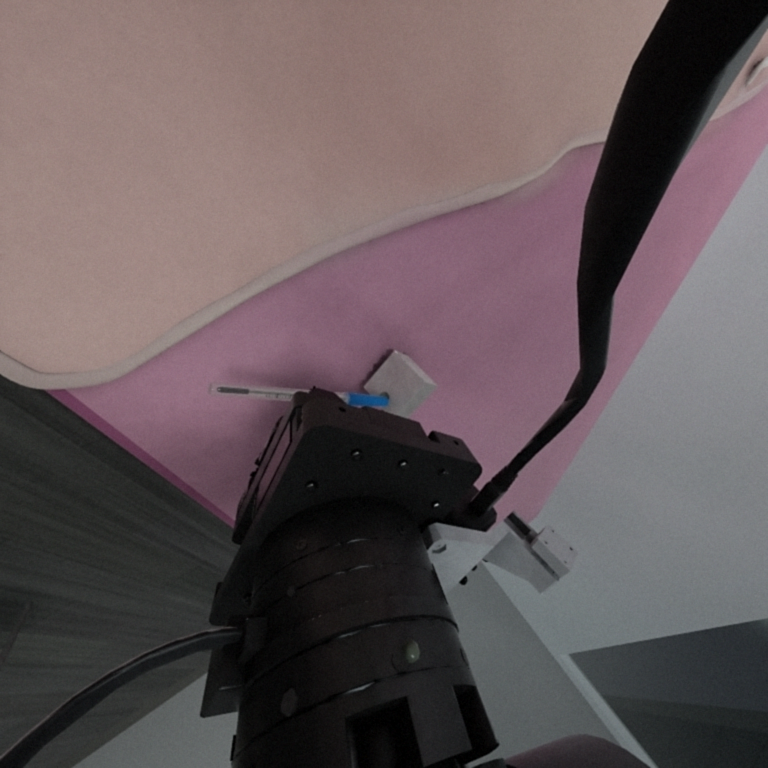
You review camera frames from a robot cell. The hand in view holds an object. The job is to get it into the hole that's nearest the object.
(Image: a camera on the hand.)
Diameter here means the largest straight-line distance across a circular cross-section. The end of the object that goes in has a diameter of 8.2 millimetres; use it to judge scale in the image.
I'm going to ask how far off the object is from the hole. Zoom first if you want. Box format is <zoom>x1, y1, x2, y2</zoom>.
<zoom>340, 360, 440, 460</zoom>
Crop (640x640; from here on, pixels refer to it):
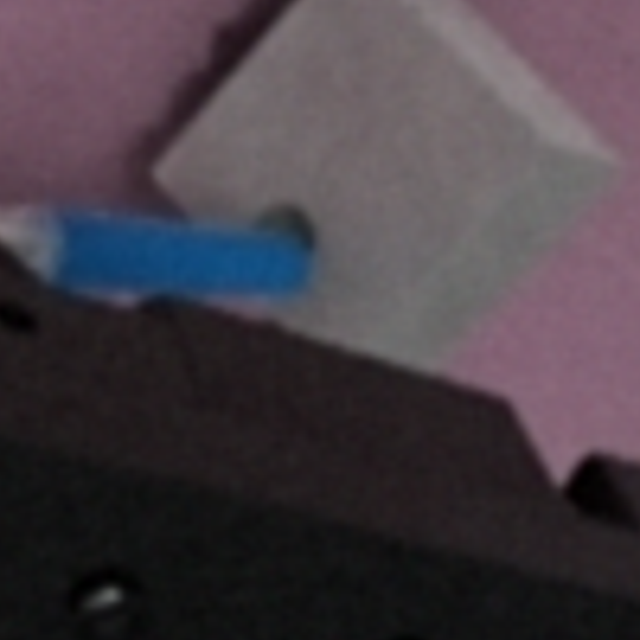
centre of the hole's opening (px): [282, 238]
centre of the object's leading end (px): [292, 267]
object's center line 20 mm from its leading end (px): [177, 259]
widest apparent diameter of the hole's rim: 74 px
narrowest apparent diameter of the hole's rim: 64 px
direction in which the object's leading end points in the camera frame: [0.68, 0.10, 0.72]
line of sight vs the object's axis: 43 degrees
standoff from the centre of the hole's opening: 2.4 mm

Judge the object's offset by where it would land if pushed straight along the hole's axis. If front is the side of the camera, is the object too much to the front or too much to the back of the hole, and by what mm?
Too much to the front, 3.3 mm.

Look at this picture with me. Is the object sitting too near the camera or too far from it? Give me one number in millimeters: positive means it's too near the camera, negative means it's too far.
+3.3 mm

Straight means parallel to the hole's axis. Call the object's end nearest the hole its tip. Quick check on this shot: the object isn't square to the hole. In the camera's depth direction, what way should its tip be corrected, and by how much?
Away from the camera, 15°

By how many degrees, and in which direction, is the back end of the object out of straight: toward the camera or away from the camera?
15°, away from the camera
